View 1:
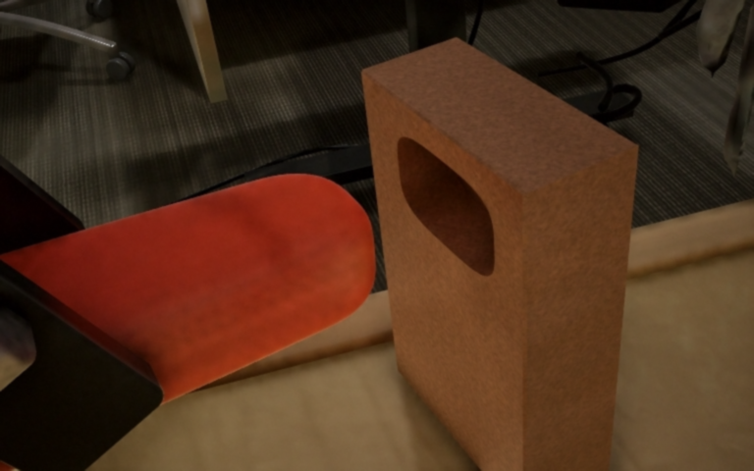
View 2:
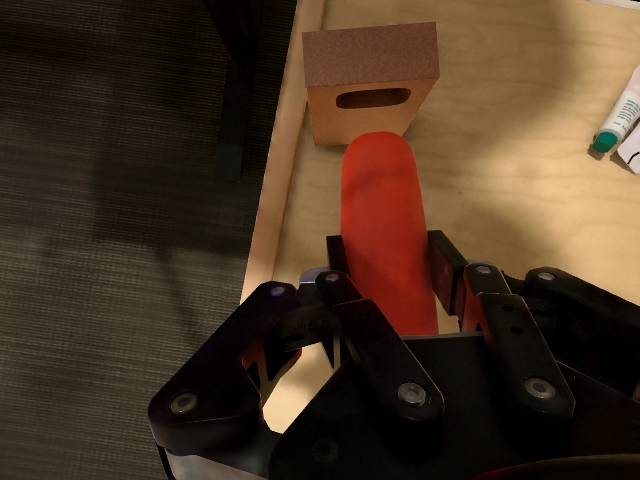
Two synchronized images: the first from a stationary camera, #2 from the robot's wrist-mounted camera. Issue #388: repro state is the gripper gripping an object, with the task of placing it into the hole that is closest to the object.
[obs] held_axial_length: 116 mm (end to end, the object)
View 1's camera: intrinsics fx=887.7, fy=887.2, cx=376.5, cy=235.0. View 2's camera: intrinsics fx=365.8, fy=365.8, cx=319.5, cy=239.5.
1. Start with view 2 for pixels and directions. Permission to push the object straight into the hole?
Not yet. Swing the object's rear end 3° to the far side, pivoting on its leading end. Shift the object 2.7 mm to the far side. Then slide it straight in.
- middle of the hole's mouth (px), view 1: (443, 204)
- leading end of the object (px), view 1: (360, 225)
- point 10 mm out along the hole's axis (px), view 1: (400, 222)
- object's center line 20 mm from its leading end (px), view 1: (264, 260)
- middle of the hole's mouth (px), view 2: (372, 99)
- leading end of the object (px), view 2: (375, 135)
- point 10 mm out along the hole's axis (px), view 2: (374, 119)
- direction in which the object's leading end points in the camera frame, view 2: [-0.06, -1.00, 0.08]
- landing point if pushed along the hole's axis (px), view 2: (372, 96)
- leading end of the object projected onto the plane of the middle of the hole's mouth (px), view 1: (441, 192)
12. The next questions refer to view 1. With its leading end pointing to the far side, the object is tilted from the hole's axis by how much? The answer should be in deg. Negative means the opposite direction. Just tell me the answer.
2
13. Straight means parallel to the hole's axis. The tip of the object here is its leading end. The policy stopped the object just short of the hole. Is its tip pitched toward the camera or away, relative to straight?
Its tip is pitched away from the camera.
